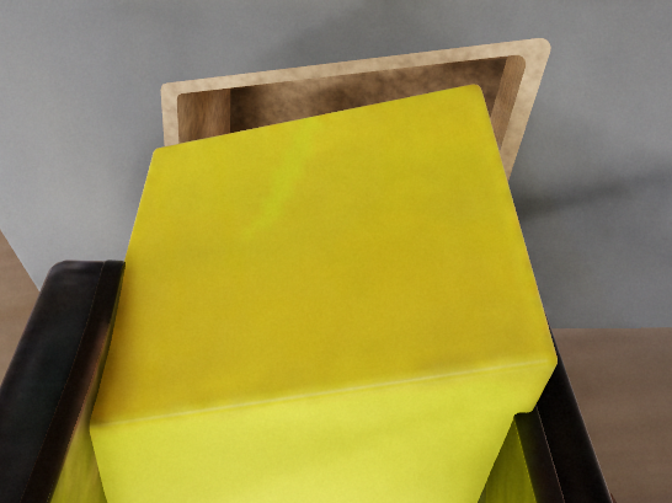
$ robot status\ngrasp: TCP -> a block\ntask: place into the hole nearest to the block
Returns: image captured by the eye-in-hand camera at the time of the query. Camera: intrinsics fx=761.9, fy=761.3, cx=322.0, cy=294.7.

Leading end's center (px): (301, 209)
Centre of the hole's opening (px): (327, 189)
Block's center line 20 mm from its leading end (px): (297, 324)
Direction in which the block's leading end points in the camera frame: [0.00, -0.71, 0.70]
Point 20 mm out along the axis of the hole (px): (292, 289)
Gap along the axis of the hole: 7 mm
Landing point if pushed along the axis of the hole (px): (312, 178)
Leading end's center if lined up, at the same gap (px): (316, 220)

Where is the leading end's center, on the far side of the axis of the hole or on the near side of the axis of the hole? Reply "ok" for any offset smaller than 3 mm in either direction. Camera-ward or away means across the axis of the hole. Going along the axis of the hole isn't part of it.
ok

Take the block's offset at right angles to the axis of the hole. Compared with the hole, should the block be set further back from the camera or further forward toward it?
Further back

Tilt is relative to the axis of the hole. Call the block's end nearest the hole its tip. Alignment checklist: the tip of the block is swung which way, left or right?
left

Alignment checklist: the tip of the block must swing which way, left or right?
right

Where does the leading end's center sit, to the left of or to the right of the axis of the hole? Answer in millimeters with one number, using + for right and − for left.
-2

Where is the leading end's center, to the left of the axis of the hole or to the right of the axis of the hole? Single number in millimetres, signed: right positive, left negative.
-2
